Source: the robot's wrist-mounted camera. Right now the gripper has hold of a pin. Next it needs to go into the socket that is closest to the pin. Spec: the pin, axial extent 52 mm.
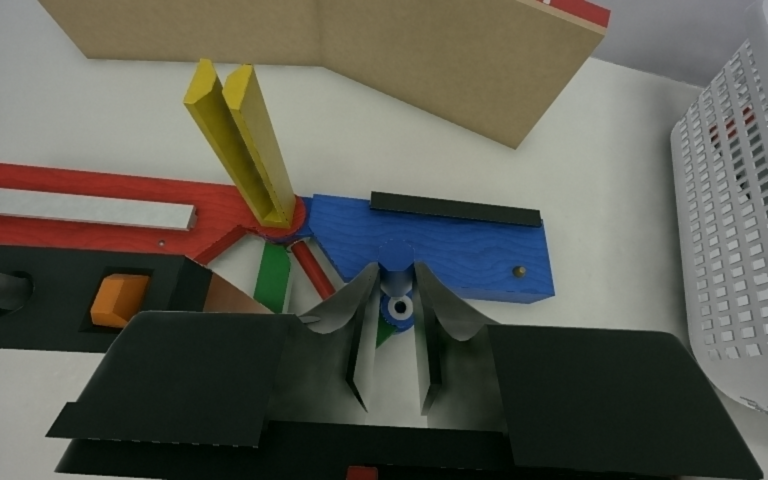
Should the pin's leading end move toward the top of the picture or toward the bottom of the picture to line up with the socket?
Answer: down
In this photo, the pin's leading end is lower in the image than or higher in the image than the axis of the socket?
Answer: higher
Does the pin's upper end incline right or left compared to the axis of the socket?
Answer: left
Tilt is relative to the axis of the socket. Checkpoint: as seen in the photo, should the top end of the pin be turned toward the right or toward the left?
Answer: right
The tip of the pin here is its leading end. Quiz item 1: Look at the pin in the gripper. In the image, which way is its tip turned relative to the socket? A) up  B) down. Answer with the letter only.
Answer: B
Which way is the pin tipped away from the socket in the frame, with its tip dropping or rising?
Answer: dropping
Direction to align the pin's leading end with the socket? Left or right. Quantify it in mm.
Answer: right, 4.6 mm
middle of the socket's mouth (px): (400, 306)
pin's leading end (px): (396, 298)
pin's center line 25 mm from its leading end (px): (396, 281)
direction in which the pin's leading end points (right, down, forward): [0.03, 0.54, 0.84]
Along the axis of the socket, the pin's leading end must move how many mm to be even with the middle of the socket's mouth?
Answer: Hard to tell when looking along the axis: about 0 to 18 mm. A side view would help.
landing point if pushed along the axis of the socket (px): (393, 302)
